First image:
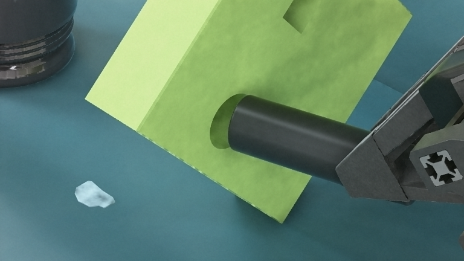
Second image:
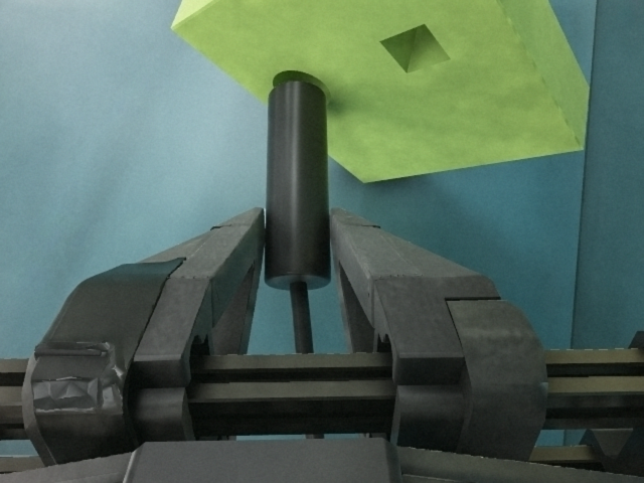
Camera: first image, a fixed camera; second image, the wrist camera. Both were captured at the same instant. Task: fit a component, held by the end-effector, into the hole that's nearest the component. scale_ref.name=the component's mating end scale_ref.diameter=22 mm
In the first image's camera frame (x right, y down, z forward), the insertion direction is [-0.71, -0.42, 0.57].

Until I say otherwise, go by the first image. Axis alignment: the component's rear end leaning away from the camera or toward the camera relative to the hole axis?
Away
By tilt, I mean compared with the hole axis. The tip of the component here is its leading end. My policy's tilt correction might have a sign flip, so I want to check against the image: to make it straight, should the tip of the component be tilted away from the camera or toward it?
The tip should be tilted away from the camera.
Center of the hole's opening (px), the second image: (301, 90)
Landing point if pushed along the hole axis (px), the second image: (300, 86)
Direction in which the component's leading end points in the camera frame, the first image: [-0.87, -0.28, 0.41]
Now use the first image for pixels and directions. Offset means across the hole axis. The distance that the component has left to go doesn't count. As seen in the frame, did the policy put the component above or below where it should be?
Above
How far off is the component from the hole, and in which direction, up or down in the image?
1.6 mm up
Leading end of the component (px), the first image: (241, 122)
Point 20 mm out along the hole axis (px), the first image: (269, 143)
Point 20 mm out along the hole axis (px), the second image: (287, 135)
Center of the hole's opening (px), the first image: (231, 121)
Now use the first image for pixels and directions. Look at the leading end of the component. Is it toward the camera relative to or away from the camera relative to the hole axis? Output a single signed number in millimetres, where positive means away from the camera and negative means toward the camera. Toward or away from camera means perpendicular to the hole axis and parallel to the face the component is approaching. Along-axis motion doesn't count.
-1.9
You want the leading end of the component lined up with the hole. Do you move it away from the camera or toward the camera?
Away
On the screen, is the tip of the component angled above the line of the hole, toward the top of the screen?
No
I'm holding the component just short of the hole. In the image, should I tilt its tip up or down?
Up
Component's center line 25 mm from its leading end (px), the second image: (297, 156)
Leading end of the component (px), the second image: (297, 98)
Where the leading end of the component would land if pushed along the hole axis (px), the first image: (231, 116)
